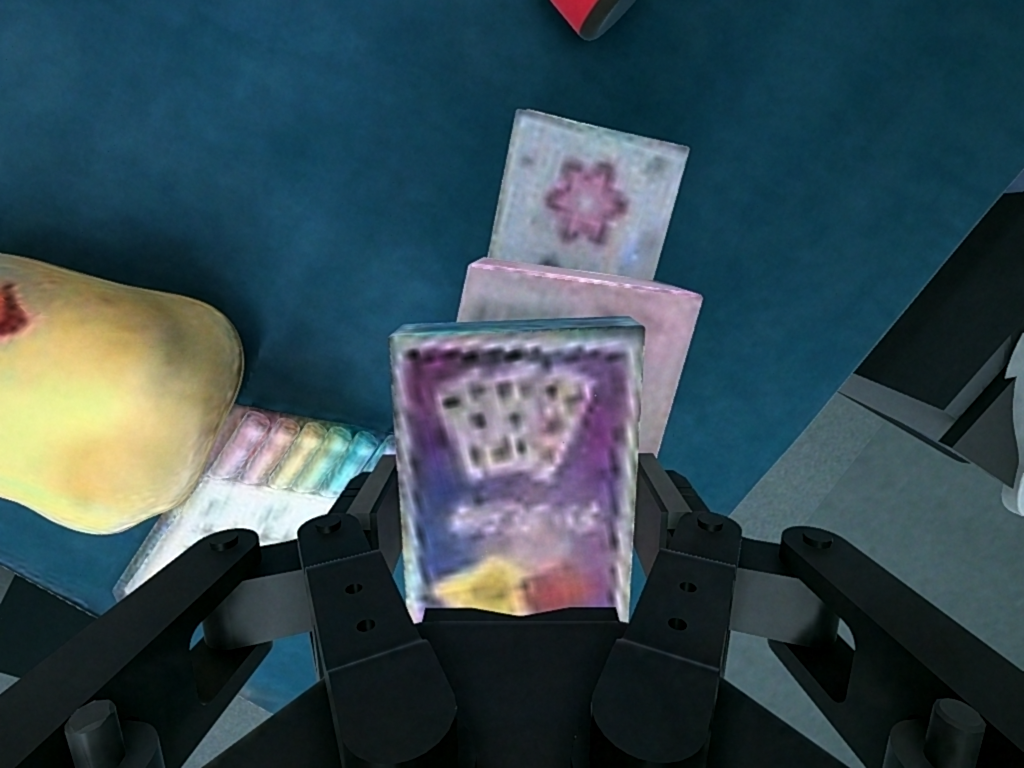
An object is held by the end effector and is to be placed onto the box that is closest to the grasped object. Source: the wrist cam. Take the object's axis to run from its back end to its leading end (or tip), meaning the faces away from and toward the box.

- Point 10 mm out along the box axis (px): (544, 456)
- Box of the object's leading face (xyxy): [401, 316, 631, 617]

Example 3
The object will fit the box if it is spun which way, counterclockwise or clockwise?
clockwise
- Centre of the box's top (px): (543, 442)
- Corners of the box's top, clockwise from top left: (457, 246), (705, 297), (615, 607), (404, 568)
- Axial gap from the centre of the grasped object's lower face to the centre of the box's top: 2.9 mm
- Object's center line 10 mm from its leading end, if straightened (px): (516, 494)
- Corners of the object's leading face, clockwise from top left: (401, 317), (631, 316), (615, 617), (418, 617)
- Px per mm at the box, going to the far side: 3.2
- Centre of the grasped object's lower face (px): (516, 478)
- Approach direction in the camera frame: [0.02, -0.26, 0.96]
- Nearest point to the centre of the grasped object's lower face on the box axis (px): (543, 446)

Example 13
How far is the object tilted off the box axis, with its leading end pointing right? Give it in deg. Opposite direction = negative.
-1

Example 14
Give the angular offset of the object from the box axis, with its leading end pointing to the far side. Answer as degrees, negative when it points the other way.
1

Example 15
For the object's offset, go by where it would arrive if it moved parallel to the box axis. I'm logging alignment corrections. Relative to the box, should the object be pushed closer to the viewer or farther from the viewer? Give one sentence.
It should be pushed closer to the viewer.

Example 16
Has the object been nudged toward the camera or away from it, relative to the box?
Away from it
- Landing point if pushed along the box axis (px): (516, 474)
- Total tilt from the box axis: 1°
